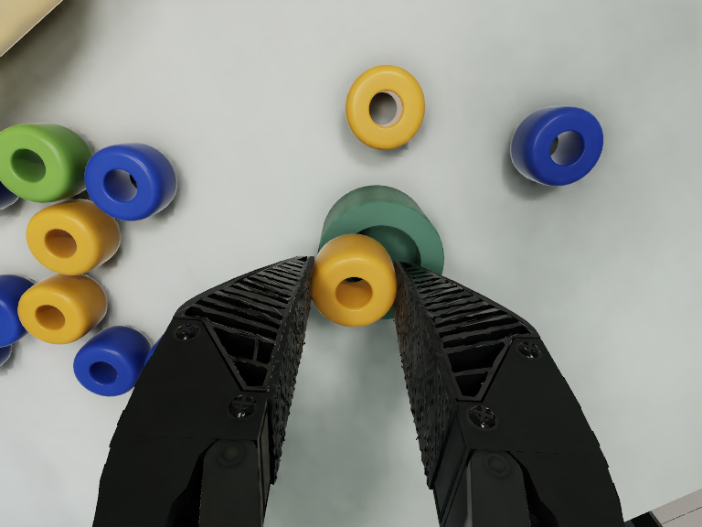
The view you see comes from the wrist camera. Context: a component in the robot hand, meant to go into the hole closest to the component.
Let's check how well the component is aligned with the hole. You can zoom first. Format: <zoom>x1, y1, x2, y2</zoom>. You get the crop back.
<zoom>220, 110, 490, 380</zoom>
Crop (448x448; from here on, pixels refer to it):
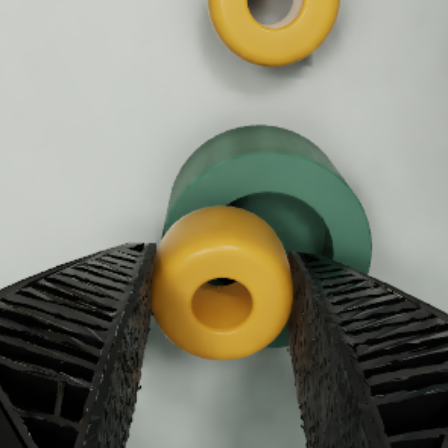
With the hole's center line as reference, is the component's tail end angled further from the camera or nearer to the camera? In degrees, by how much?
5° further
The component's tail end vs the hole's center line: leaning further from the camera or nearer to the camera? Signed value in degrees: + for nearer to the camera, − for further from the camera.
-5
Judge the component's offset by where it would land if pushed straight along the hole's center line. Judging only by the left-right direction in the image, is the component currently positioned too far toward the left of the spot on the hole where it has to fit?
Yes
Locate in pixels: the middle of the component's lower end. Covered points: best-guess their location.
(220, 261)
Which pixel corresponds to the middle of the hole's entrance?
(266, 256)
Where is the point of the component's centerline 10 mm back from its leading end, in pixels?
(221, 283)
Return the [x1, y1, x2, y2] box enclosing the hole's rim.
[199, 192, 333, 316]
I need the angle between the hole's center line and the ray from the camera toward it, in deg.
22
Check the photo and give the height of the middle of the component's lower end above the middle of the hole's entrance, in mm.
1
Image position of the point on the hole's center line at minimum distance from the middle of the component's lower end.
(266, 258)
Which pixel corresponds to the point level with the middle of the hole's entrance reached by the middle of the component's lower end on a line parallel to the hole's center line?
(220, 258)
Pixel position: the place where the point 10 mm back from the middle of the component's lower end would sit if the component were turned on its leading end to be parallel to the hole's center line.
(221, 279)
